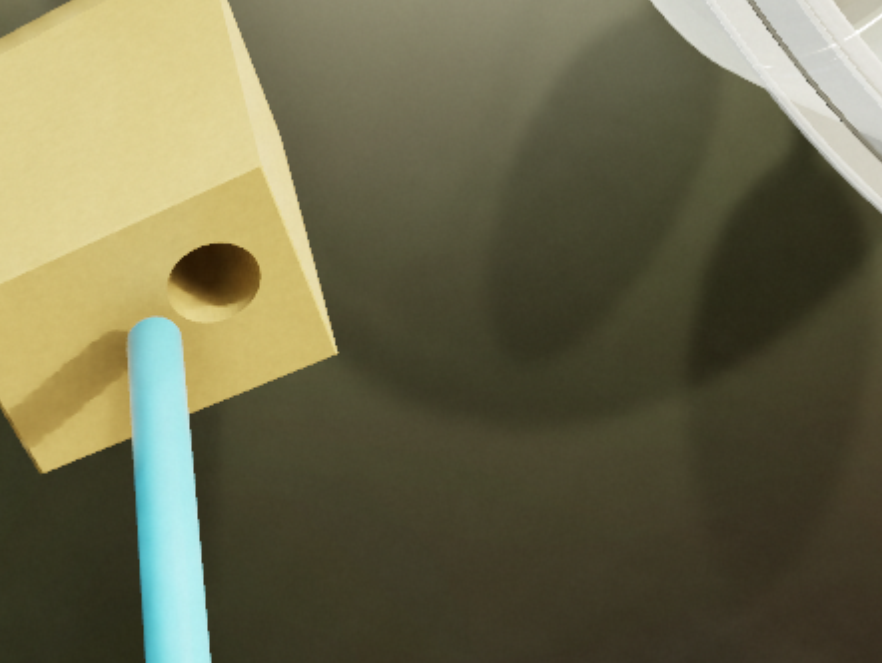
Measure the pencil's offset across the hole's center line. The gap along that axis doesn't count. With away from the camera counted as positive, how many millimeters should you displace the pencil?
-3.4 mm
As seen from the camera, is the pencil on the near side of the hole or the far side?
far
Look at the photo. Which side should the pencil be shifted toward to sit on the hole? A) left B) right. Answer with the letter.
B
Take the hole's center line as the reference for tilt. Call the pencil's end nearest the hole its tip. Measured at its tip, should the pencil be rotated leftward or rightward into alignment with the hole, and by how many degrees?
Leftward, 3°
